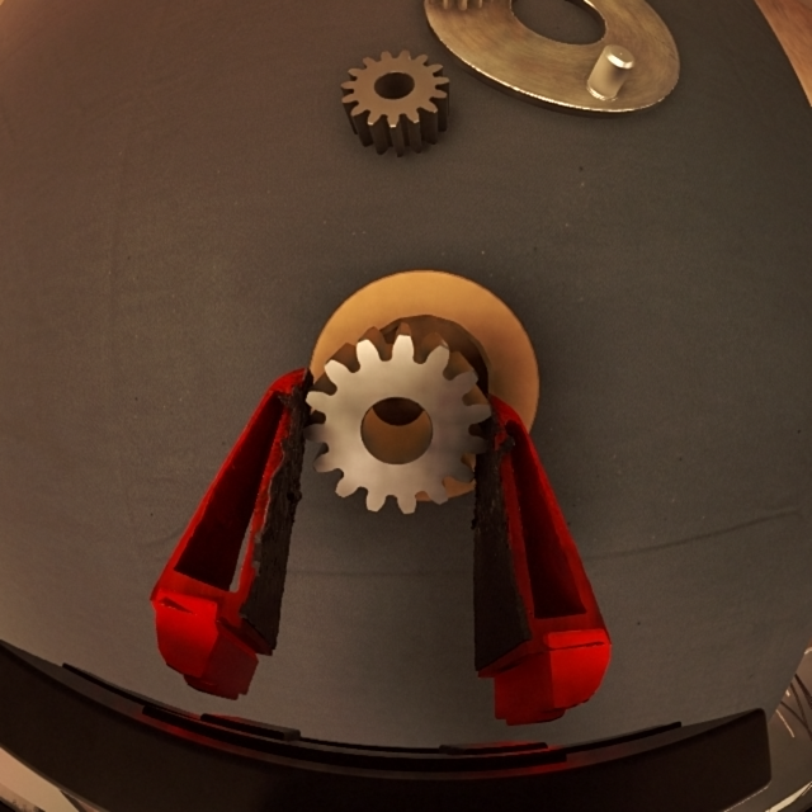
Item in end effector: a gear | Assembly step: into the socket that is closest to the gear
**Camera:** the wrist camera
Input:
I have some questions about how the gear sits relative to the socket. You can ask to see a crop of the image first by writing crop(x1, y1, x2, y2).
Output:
crop(220, 250, 520, 550)
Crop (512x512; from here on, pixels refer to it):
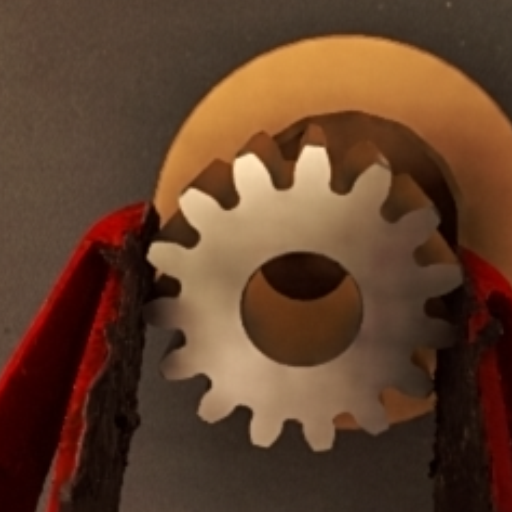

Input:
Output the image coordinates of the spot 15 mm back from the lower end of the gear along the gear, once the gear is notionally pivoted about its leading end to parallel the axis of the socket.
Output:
[294, 265]

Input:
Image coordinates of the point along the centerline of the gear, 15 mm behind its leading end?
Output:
[303, 285]

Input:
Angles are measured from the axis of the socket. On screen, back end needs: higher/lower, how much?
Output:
Higher, 11°

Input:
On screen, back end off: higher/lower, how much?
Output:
Lower, 11°

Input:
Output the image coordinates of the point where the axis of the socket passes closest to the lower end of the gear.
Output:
[343, 238]

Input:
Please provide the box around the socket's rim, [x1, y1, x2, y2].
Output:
[223, 112, 468, 356]

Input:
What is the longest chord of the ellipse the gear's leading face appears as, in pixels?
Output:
258

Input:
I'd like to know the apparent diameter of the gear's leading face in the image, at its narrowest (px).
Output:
248

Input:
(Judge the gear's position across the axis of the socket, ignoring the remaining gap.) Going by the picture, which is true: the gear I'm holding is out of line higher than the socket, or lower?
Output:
lower

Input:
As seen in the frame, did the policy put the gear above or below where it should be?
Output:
Below

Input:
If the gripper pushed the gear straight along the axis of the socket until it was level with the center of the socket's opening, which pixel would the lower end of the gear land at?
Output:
[309, 251]

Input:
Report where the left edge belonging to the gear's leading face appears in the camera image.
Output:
[175, 258]

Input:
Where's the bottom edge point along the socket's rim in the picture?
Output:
[345, 357]

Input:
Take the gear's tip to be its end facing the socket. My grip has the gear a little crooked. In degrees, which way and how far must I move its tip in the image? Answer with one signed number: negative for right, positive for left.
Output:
-5°

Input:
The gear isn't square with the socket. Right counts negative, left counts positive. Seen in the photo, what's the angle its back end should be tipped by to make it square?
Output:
5°

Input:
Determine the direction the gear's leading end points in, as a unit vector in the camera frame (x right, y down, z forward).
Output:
[0.00, -0.29, 0.96]

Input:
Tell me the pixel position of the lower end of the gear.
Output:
[304, 256]

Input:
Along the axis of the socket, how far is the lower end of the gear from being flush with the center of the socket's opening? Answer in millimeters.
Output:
Can't tell exactly when looking along the axis: roughly 0 to 13 mm. A side view would help.
